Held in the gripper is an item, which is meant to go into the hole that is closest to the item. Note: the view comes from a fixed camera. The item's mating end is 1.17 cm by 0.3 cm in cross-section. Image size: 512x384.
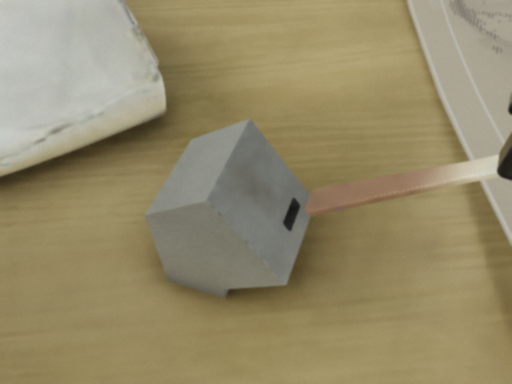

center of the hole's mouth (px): [291, 214]
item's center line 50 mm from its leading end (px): [441, 176]
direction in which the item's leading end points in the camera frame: [-0.75, 0.18, 0.64]
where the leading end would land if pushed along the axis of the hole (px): [277, 209]
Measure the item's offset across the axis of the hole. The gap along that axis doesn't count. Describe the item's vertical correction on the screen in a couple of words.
Move it down
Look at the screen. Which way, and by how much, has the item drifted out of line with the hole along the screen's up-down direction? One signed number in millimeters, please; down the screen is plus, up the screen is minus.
-3.0 mm
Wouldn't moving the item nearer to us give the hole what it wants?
No
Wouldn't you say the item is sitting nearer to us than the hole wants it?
Yes
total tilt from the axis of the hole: 0°
